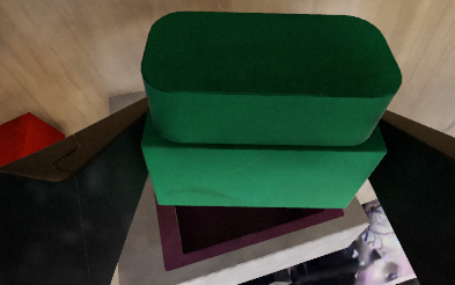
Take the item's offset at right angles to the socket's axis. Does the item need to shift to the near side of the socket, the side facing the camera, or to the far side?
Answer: far
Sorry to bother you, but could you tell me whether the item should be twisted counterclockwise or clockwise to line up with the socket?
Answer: Counterclockwise
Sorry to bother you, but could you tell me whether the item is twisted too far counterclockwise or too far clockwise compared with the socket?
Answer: Clockwise
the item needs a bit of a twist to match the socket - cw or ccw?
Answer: ccw
